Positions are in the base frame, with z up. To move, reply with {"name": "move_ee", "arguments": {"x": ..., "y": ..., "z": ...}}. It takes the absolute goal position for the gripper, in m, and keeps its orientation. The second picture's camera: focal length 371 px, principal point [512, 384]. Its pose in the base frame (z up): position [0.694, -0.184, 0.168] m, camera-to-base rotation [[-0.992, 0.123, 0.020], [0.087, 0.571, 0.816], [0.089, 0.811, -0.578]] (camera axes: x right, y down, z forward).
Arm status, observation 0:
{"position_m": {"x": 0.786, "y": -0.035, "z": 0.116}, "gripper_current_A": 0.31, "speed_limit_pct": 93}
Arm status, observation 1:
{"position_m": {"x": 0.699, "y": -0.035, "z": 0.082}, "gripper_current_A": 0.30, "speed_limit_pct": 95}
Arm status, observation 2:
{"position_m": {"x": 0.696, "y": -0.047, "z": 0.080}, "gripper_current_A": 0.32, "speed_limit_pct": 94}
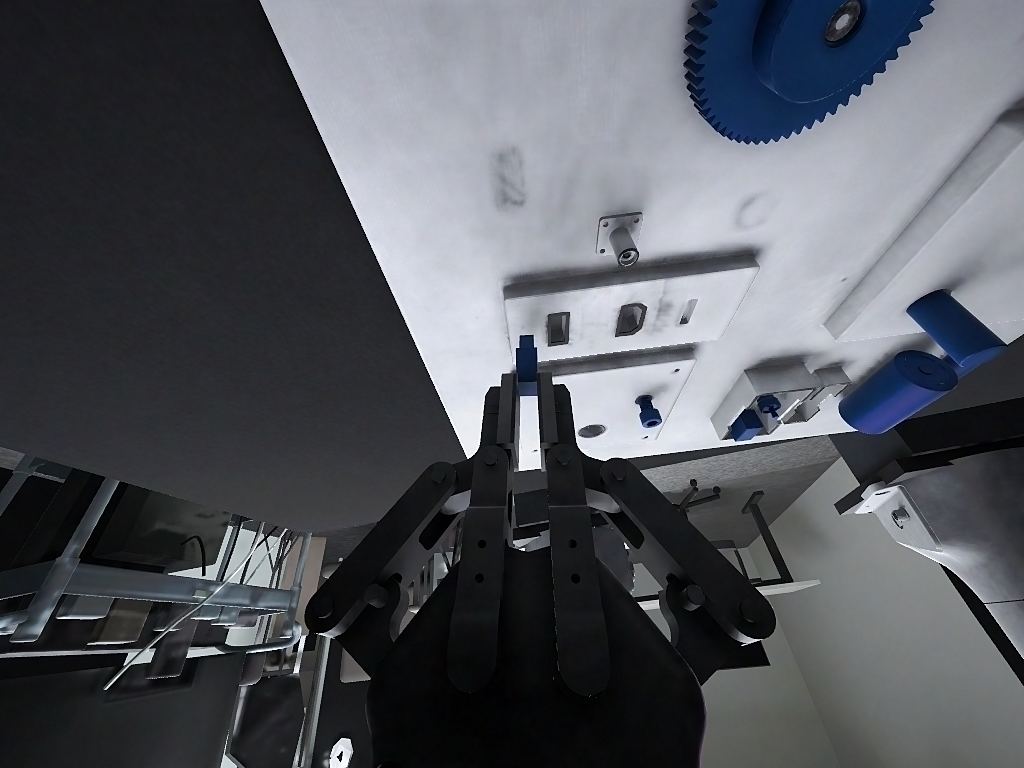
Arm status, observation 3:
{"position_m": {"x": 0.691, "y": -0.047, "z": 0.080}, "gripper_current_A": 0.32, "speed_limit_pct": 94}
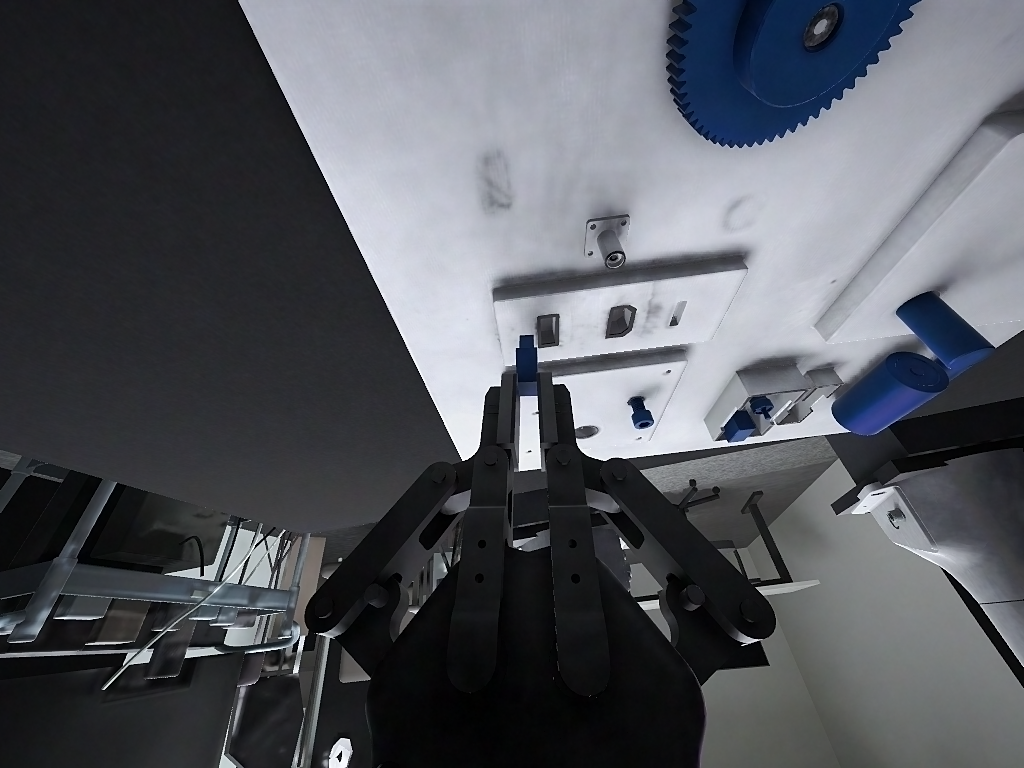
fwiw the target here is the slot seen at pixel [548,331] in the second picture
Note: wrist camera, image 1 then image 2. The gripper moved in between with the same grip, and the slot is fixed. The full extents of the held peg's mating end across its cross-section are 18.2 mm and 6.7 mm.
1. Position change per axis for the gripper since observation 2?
{"x": -0.005, "y": 0.000, "z": 0.000}

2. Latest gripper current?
0.32 A

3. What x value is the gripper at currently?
0.691 m

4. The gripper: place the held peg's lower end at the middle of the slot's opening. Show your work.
Now at {"x": 0.691, "y": -0.047, "z": 0.080}
Move by {"x": -0.012, "y": 0.001, "z": -0.011}
x: 0.691 - 0.012 = 0.679
y: -0.047 + 0.001 = -0.046
z: 0.080 - 0.011 = 0.069
Answer: {"name": "move_ee", "arguments": {"x": 0.679, "y": -0.046, "z": 0.069}}
